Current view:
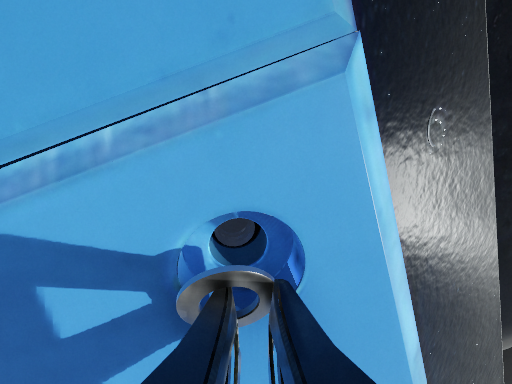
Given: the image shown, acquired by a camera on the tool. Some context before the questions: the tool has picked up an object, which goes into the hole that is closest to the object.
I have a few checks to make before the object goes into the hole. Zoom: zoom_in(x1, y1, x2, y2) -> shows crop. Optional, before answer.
zoom_in(100, 94, 390, 384)
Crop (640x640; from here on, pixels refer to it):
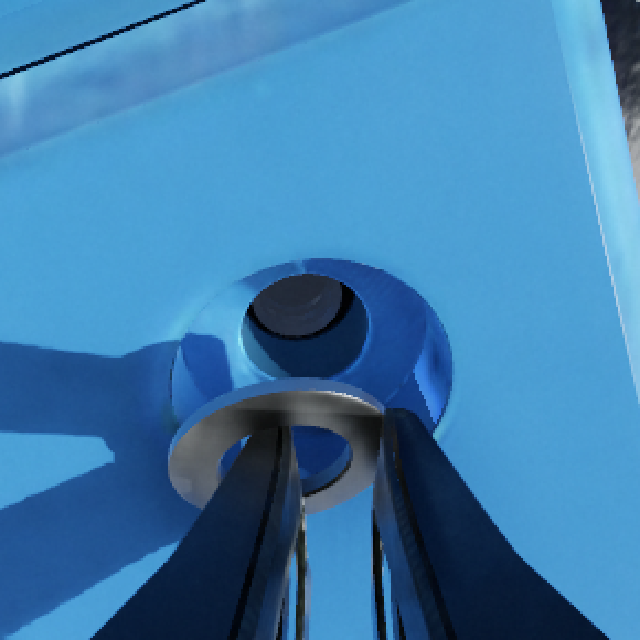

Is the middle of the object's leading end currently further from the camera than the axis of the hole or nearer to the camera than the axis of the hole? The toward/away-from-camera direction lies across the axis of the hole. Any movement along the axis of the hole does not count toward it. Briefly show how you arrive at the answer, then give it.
Leading end at (283, 447), hole at (315, 387)
Gap along the axis ≈ 7.2 mm
Pushed straight in, it lands at (280, 414)
Its miss has a component of 21.2 px further from the camera
Scale that way ≈ 5.83 px/mm
Offset = 21.2 / 5.83 = 3.6 mm
Final answer: Further

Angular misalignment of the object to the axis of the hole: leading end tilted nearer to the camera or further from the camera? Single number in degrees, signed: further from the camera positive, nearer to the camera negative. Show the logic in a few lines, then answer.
If it were straight, the object would be seen about 39° from end-on
It's seen about 58° from end-on
Its rear end leans 58 - 39 = 19° further from the camera, so its leading end points nearer to the camera
Final answer: -19

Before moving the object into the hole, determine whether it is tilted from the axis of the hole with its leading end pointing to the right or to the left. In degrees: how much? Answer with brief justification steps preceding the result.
Leading end at (283, 447)
10 mm back along its center line: (291, 517)
If it were straight, that would be at (288, 501)
The difference has a component of 1.0 px to the right
At about 8.22 px/mm, that's 1.0 / 8.22 = 0.1 mm
Its rear end leans asin(0.1 / 10) = 1° that way, so its leading end points to the left
Final answer: Left, 1°
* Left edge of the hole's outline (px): (172, 408)
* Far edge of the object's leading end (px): (291, 503)
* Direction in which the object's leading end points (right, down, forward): [-0.16, -0.63, 0.76]
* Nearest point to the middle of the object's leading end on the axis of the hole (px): (320, 419)
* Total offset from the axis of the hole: 6.4 mm
